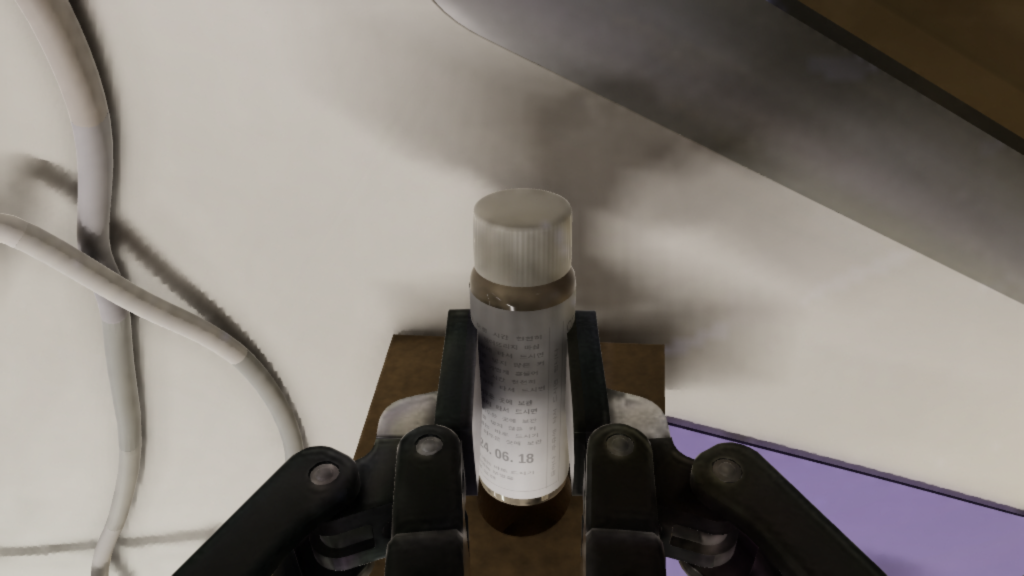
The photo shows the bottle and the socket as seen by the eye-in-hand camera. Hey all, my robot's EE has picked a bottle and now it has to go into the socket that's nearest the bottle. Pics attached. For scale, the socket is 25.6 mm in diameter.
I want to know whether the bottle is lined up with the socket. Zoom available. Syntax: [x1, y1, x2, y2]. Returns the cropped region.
[230, 46, 760, 576]
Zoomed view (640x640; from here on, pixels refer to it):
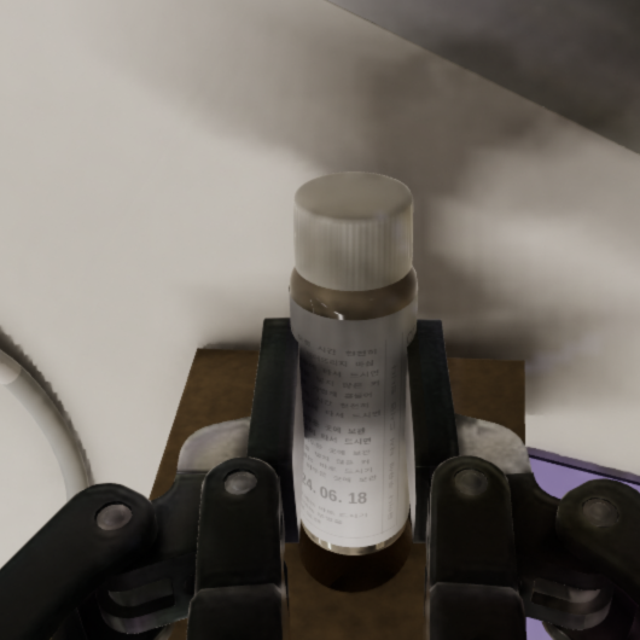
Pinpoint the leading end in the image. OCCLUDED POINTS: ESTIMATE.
[354, 518]
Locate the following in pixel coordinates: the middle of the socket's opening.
[354, 537]
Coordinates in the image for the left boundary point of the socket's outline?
[297, 548]
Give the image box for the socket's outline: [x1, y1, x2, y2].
[297, 487, 411, 592]
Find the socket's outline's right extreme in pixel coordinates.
[411, 526]
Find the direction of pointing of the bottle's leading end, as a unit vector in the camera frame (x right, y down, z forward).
[0.01, 0.86, 0.51]
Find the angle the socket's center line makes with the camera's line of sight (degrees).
29°
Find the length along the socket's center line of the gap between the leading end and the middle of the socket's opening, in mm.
5 mm
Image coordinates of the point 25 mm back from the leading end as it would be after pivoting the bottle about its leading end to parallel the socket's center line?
[342, 454]
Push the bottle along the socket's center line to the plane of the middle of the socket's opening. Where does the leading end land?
[356, 529]
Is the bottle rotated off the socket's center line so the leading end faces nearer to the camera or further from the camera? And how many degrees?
nearer, 14°
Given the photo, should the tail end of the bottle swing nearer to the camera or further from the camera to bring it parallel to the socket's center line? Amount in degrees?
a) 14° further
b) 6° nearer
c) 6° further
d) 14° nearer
d
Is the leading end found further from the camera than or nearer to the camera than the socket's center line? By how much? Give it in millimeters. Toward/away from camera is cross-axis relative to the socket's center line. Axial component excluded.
further, 2 mm
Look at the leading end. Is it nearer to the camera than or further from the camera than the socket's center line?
further
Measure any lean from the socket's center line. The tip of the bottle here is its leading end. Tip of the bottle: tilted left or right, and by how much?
Left by 7°
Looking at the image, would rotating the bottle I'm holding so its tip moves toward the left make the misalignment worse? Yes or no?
Yes
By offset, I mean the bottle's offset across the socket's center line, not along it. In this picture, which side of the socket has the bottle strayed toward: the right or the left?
It has strayed toward the right.
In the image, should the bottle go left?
Yes
